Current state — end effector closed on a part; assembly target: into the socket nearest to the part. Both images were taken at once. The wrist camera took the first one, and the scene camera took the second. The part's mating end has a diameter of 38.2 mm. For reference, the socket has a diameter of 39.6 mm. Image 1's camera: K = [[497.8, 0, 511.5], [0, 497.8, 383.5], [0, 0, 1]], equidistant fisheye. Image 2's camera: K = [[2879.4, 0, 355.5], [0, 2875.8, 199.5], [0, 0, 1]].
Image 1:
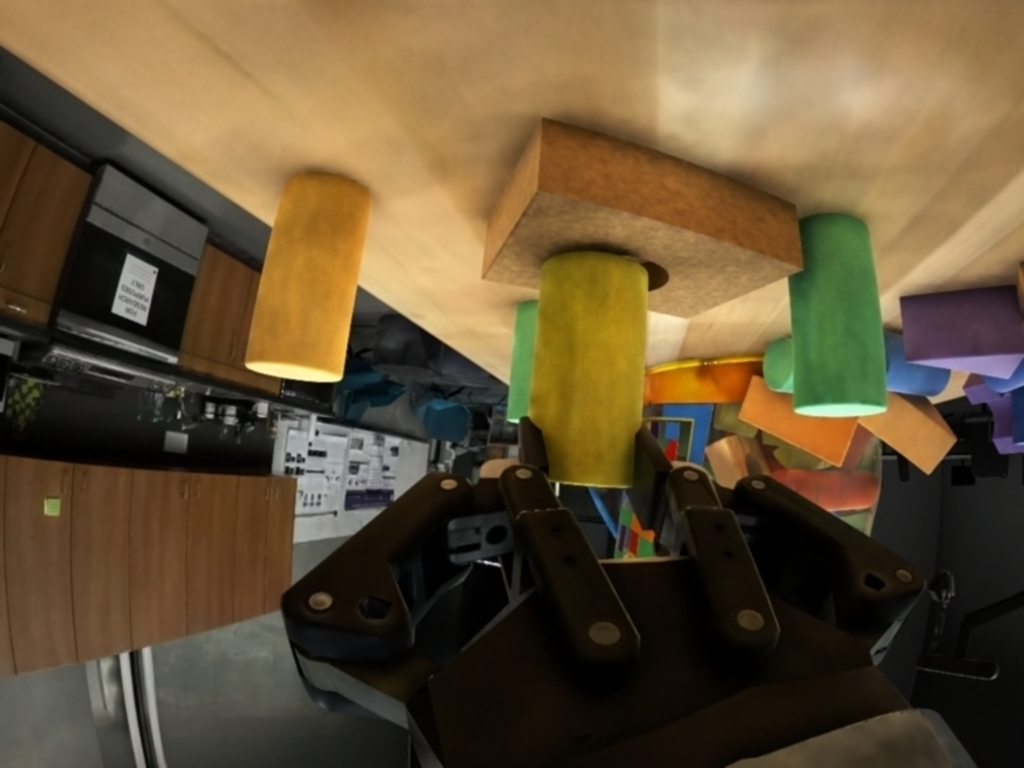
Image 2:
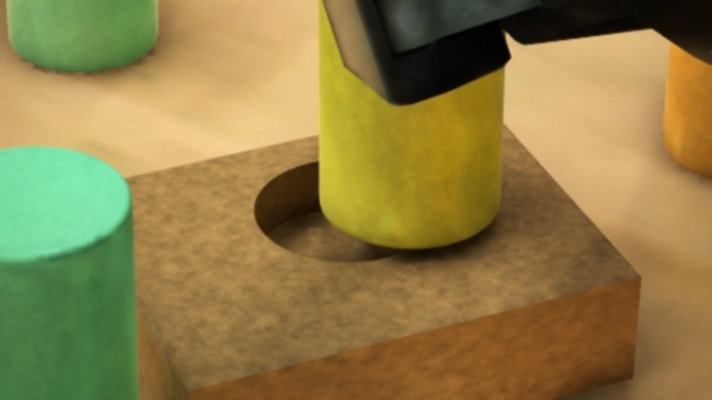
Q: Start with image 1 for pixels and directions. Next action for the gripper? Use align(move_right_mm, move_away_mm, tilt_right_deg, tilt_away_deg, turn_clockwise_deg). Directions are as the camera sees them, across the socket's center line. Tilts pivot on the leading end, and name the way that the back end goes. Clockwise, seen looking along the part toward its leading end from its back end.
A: align(8.1, 10.3, 1, -1, 0)
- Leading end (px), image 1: (595, 271)
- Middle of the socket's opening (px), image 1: (617, 276)
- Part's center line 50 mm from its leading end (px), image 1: (585, 411)
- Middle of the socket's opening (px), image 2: (347, 209)
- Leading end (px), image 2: (409, 202)
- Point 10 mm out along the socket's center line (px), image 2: (347, 169)
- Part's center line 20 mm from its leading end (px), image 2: (411, 121)
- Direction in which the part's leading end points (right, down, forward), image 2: [-0.01, 0.85, 0.53]
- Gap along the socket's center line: 2.4 mm
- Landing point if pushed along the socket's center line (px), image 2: (409, 211)
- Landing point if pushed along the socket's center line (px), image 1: (595, 265)
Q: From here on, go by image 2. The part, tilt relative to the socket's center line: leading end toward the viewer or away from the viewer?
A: Toward
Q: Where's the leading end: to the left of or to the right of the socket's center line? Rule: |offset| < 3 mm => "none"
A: Right
